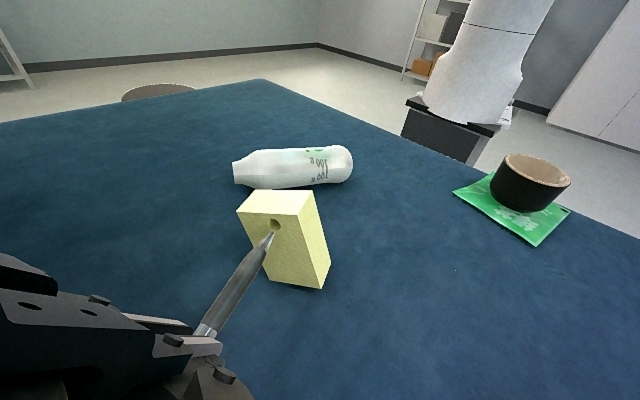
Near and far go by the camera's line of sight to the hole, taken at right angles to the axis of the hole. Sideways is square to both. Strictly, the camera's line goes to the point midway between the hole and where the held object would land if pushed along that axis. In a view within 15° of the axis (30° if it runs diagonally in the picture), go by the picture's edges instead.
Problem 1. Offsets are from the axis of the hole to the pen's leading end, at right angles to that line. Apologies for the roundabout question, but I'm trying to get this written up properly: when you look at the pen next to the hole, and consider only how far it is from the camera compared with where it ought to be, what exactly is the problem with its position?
It's too far from the camera
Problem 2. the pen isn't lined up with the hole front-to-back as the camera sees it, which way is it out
back, away from the camera
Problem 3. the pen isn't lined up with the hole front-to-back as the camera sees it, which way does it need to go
forward, toward the camera
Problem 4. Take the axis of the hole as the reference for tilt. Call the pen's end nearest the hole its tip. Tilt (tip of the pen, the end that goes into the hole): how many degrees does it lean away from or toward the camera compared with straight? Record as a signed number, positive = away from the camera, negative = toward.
-7.1°
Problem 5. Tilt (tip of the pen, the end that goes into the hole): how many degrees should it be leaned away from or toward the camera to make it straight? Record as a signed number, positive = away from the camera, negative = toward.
7.1°
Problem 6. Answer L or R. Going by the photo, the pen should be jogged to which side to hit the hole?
L
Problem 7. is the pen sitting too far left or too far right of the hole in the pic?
too far right
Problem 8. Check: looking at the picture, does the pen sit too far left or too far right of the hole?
Too far right
